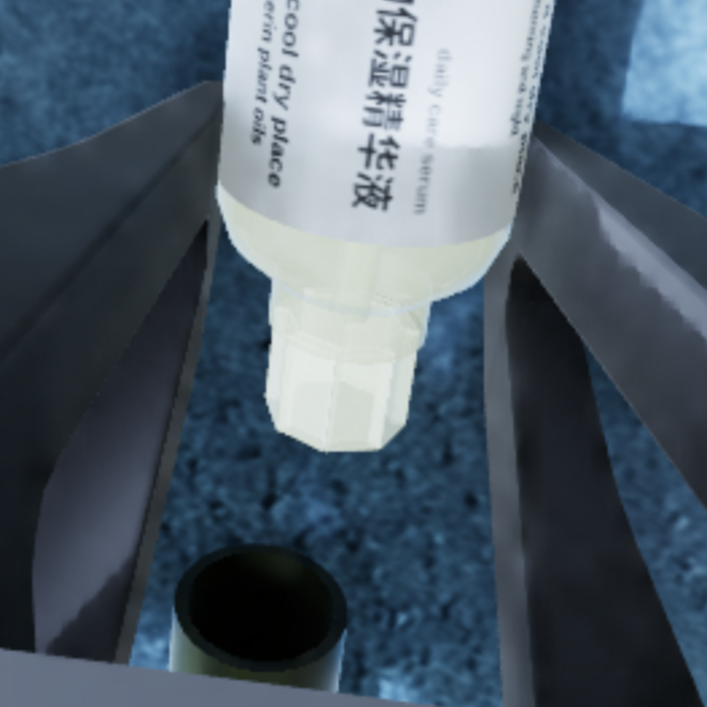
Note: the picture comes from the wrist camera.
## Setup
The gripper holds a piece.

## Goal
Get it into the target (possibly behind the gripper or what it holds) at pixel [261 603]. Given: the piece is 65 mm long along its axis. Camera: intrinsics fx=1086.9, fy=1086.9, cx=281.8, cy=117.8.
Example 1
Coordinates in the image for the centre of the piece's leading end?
(334, 411)
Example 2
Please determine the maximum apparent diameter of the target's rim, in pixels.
149 px
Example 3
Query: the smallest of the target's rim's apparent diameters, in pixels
108 px
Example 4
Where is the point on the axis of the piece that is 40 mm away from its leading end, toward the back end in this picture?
(387, 16)
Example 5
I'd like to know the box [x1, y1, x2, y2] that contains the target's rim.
[186, 551, 335, 661]
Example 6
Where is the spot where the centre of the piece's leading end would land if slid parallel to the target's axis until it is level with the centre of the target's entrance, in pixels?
(310, 598)
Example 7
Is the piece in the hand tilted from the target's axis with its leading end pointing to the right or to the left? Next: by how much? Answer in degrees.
Left, 0.4°
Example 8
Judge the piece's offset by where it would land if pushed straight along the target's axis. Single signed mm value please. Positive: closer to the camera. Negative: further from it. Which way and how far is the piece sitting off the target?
-1.7
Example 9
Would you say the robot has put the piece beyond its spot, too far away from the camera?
Yes
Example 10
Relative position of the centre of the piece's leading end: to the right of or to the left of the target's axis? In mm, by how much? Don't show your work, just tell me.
Right, 5.1 mm
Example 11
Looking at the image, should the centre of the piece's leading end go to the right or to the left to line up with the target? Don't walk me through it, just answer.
Left
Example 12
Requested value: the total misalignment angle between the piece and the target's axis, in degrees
0.4°
